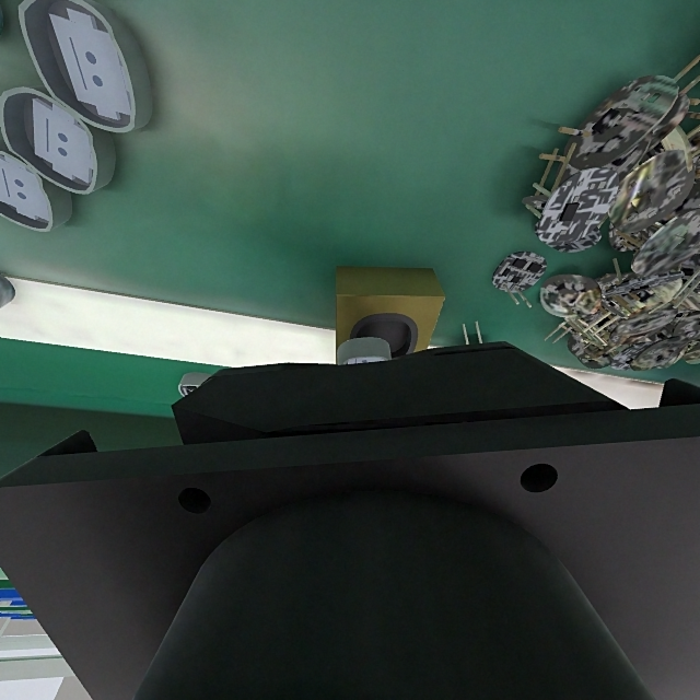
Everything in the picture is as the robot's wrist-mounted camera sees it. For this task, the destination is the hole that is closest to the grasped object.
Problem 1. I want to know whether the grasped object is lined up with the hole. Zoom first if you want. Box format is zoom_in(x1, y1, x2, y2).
zoom_in(270, 260, 460, 450)
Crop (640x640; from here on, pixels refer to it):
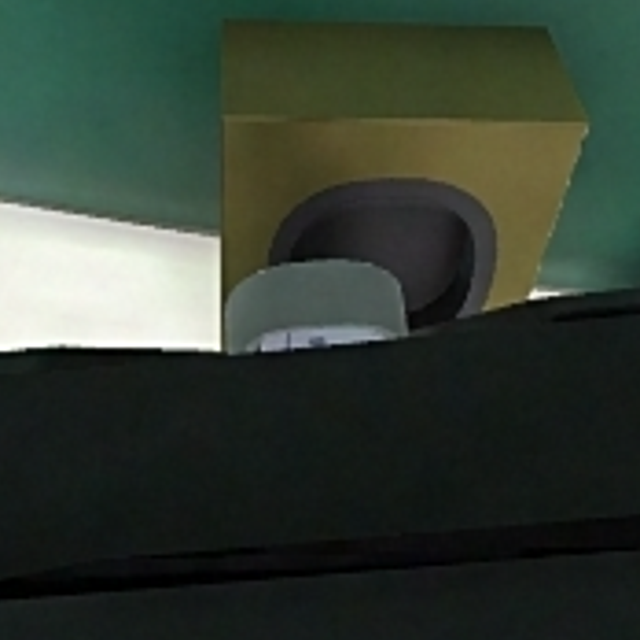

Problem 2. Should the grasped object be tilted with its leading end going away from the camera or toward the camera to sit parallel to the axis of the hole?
Away

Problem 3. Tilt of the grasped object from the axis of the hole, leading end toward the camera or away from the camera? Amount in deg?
Toward, 17°

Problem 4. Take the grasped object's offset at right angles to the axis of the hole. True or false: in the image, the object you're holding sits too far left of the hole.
True

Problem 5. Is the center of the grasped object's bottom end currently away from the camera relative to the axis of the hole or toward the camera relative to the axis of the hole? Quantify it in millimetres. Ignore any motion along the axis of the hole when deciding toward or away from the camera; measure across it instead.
Toward, 6 mm

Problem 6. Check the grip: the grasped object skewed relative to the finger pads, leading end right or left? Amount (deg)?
0°
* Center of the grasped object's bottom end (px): (312, 308)
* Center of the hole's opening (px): (380, 280)
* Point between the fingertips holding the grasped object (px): (321, 387)
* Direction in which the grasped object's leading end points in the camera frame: [-0.06, -0.89, 0.45]
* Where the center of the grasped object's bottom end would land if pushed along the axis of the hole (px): (308, 261)
